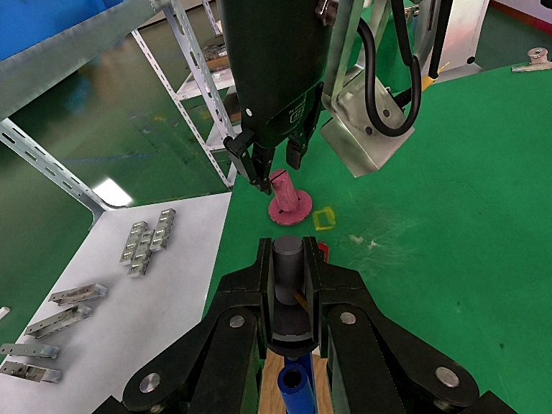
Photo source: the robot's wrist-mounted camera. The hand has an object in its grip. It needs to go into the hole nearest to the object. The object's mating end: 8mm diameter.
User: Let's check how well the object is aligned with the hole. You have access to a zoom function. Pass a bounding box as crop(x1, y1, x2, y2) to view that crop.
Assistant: crop(230, 290, 330, 390)
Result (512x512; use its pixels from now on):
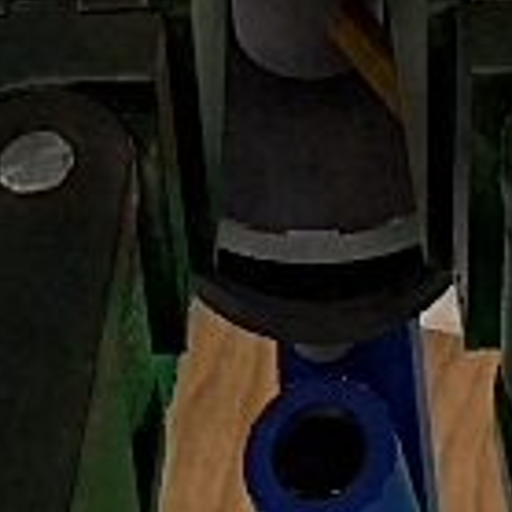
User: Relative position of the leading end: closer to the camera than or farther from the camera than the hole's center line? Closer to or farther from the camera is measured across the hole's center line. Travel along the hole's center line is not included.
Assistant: farther
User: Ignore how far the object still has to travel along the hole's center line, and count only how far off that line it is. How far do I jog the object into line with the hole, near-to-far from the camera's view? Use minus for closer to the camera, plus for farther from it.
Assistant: -8.6 mm
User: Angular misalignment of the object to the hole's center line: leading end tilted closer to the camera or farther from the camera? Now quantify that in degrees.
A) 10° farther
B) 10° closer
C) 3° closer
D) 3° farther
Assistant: A
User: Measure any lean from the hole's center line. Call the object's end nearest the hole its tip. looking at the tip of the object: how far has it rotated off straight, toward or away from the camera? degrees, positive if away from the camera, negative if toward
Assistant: +10°
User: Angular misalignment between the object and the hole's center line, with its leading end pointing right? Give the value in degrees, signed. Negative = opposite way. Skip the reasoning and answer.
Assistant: -9
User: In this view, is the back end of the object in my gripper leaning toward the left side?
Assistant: No
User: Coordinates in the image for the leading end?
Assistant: [321, 329]
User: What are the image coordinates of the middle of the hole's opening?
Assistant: [318, 449]
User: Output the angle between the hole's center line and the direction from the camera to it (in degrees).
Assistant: 36
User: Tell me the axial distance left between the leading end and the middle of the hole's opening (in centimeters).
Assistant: 0.54
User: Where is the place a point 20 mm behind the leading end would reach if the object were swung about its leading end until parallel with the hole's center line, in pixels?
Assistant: [279, 200]
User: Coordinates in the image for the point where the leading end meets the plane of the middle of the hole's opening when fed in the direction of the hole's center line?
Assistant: [332, 362]
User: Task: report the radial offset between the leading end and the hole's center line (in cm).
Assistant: 0.97
